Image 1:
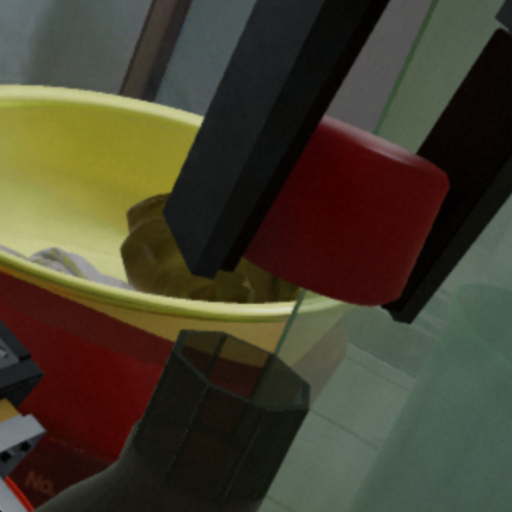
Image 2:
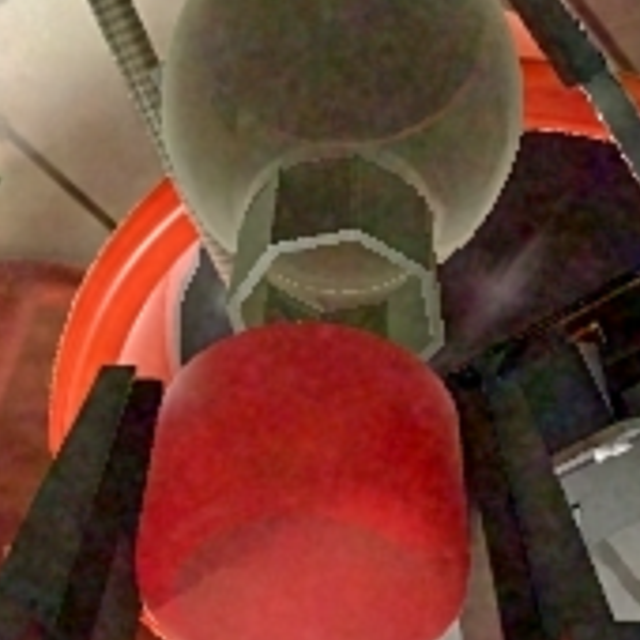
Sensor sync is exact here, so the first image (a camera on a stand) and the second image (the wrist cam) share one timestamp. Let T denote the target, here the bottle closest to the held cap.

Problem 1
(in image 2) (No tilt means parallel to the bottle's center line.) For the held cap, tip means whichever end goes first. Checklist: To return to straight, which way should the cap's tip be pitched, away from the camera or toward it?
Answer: The tip should be pitched 5° away from the camera.
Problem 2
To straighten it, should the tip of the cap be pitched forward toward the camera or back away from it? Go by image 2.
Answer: The tip should be pitched back away from the camera.
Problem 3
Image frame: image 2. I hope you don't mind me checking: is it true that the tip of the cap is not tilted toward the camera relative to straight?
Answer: No
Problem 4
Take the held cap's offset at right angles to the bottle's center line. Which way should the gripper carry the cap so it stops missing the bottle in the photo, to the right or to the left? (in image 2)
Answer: It should carry it to the right.
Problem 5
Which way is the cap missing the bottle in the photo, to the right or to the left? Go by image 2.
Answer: It's missing it to the left.
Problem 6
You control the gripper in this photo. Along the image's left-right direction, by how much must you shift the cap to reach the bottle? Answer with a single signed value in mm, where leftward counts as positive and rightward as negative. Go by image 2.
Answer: -2.7 mm
